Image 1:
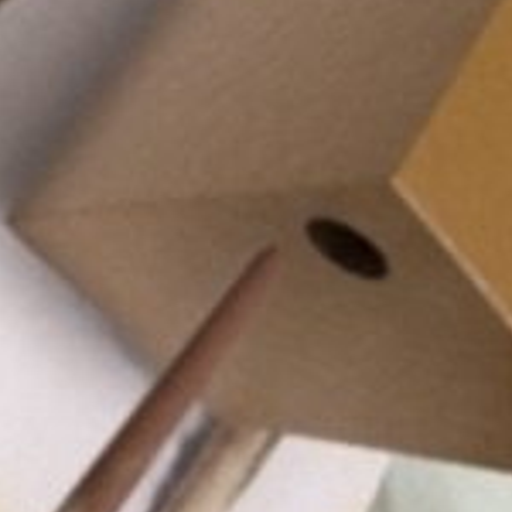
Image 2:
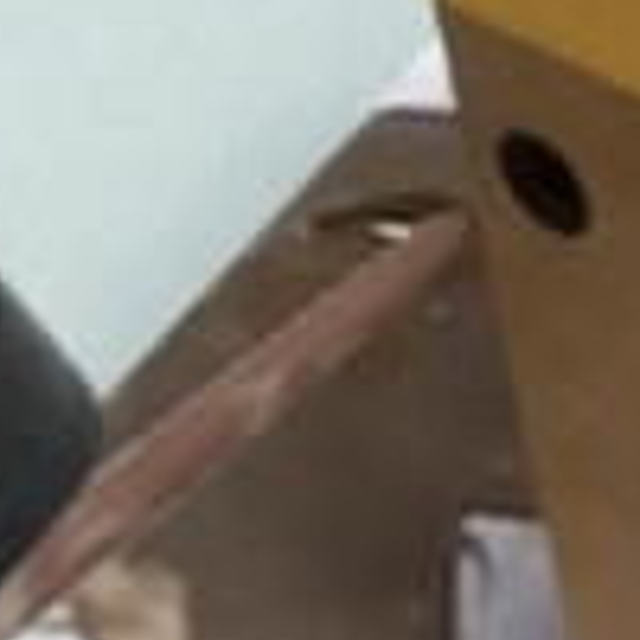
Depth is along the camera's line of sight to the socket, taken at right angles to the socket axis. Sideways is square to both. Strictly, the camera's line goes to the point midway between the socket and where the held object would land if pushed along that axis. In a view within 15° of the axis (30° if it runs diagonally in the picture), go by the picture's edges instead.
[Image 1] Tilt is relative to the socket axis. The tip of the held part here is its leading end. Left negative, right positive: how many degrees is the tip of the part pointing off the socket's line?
2°
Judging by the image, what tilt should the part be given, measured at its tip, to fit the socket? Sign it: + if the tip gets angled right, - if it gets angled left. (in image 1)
-2°
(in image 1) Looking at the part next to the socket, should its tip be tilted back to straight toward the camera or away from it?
Its tip should be tilted back away from the camera.
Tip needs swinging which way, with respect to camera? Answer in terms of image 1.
Away from the camera.
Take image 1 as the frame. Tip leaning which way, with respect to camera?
Toward the camera.
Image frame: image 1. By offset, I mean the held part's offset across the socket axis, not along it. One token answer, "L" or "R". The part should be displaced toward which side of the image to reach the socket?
R
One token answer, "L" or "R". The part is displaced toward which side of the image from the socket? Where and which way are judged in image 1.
L
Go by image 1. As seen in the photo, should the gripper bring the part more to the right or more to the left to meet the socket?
It should bring it more to the right.
